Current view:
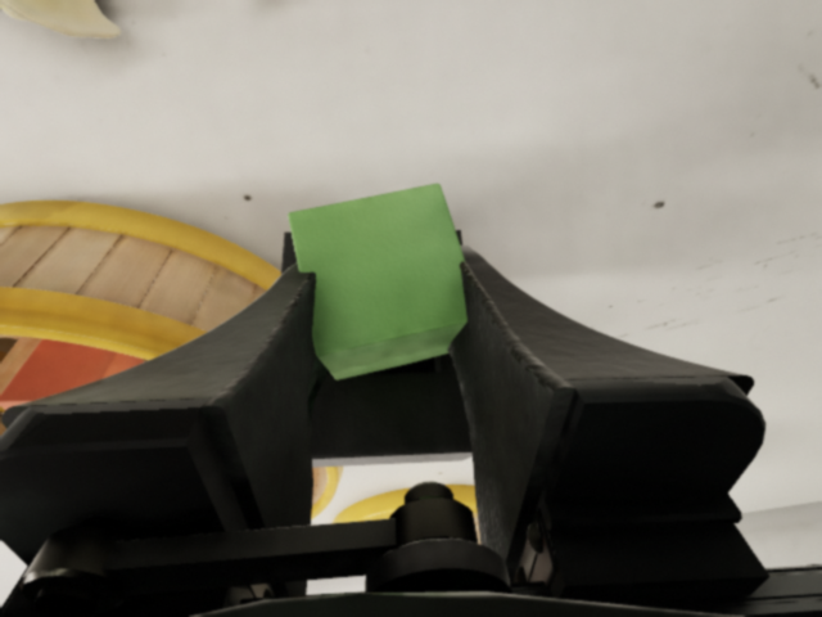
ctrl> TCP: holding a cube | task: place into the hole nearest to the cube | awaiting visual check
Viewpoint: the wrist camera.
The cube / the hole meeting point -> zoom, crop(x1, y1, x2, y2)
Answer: crop(230, 160, 510, 440)
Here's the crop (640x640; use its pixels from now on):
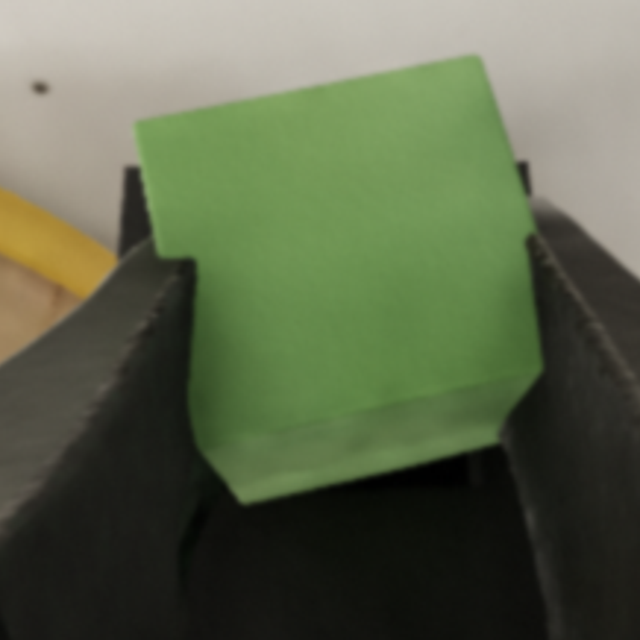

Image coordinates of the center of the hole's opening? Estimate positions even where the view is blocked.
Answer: (324, 348)

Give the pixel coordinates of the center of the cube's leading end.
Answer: (349, 343)

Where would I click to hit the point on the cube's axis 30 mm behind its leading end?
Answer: (342, 251)

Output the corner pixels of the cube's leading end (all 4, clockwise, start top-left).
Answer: (186, 252), (447, 194), (521, 439), (241, 510)

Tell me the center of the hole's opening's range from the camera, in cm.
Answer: 12.5 cm

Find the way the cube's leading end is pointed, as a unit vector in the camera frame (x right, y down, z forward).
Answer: [-0.04, 0.30, 0.95]

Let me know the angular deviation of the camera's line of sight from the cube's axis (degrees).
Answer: 17°

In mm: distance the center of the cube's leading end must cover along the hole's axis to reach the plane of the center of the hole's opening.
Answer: 2 mm

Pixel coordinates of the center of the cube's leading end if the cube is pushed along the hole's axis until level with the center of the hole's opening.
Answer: (349, 349)

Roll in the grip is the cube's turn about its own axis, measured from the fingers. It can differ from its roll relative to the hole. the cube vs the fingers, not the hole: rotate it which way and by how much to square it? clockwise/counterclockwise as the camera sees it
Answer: clockwise, 13°

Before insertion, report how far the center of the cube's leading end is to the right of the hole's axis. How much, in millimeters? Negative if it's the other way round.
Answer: 3

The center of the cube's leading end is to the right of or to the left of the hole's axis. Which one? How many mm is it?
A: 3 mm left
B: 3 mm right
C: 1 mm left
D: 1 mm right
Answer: B

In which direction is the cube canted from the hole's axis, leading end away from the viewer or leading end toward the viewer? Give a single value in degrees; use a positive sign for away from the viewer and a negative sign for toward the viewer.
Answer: 6

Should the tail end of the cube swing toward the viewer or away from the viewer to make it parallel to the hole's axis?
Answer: away

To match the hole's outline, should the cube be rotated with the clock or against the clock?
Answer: with

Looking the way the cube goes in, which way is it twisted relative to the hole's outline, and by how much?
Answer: Counterclockwise, 13°
